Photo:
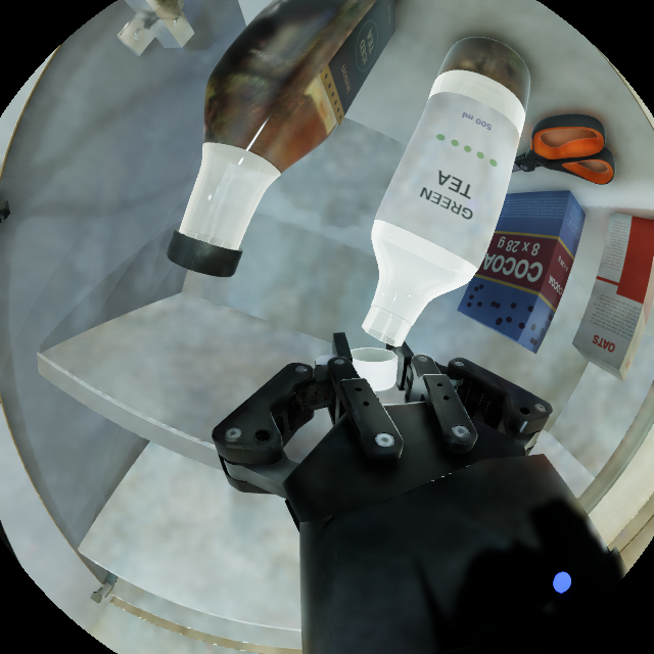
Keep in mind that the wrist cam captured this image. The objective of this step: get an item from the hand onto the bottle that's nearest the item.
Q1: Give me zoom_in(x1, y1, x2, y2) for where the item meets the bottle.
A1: zoom_in(310, 300, 420, 410)
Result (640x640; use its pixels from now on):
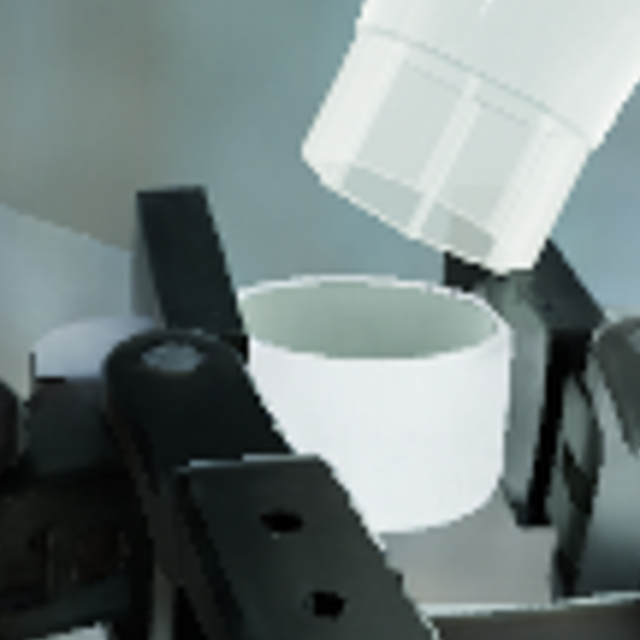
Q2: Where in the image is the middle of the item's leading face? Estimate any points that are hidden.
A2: (361, 317)
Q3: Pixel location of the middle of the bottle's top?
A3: (416, 210)
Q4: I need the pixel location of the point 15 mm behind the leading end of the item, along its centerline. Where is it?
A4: (354, 459)
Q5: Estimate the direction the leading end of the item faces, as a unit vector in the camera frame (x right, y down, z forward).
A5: [0.00, -0.98, -0.19]
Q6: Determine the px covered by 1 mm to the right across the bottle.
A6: 10.2
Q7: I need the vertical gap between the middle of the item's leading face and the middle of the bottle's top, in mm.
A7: 12.0 mm
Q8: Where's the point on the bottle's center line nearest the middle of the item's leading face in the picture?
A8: (361, 317)
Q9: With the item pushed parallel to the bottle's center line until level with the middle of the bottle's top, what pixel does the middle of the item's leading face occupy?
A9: (416, 210)
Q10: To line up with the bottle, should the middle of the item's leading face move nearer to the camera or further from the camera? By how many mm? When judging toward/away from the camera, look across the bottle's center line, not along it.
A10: Unclear from this view: somewhere between 8.0 mm nearer and 5.0 mm further. I'd look again from closer, or from another side.
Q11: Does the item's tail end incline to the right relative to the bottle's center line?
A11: Yes
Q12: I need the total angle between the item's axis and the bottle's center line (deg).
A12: 24°
